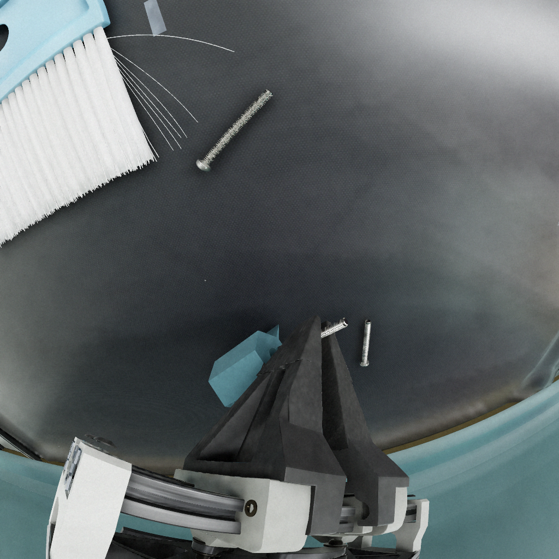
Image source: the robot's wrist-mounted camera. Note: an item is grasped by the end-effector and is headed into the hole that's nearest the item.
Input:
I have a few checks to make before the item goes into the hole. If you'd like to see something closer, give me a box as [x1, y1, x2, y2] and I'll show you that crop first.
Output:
[220, 330, 320, 430]
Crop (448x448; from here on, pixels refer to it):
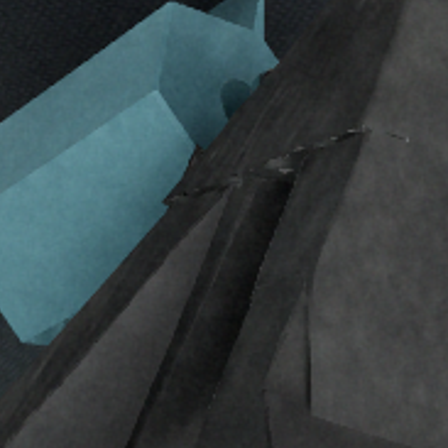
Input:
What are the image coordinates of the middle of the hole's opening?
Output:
(251, 116)
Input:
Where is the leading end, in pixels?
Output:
(266, 104)
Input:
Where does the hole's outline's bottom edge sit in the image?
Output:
(275, 153)
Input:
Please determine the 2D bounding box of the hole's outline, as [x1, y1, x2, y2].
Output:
[220, 78, 280, 155]
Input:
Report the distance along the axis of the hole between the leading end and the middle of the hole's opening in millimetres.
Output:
2.7 mm
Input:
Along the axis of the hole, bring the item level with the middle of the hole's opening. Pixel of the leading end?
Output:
(249, 115)
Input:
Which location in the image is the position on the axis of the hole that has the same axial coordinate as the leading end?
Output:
(268, 105)
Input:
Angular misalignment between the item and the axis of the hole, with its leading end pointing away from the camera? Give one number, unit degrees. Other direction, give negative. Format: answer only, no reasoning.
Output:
16
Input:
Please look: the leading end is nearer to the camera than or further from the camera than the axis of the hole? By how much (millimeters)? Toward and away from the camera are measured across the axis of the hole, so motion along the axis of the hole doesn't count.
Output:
0.2 mm nearer
